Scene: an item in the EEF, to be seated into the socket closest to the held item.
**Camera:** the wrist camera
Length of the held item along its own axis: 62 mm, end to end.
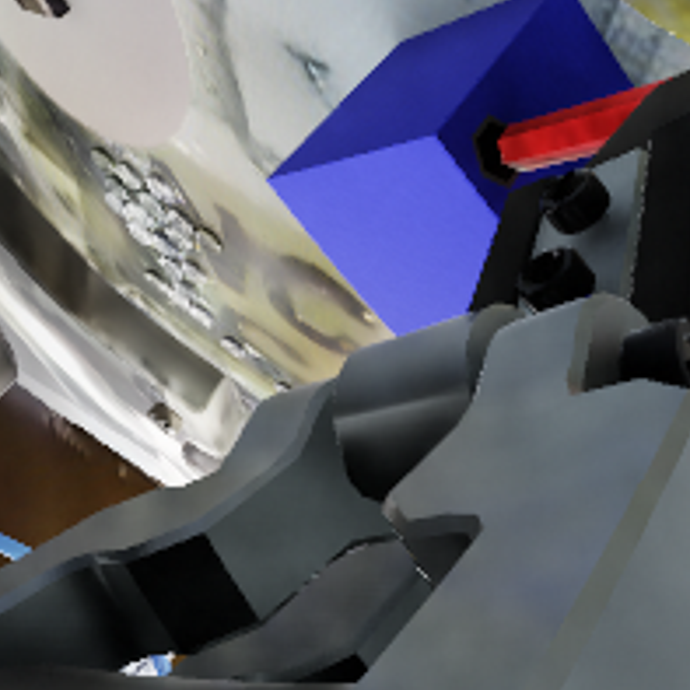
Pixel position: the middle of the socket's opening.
(499, 151)
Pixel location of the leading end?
(511, 149)
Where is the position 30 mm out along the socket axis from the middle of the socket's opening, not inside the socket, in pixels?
(671, 104)
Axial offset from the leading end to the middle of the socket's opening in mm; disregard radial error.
0.3 mm
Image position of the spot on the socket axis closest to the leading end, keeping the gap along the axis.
(500, 151)
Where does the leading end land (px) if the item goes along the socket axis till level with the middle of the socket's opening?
(510, 149)
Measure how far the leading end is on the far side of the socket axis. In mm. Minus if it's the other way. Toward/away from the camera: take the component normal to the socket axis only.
+2.4
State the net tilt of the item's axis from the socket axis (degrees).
0 degrees
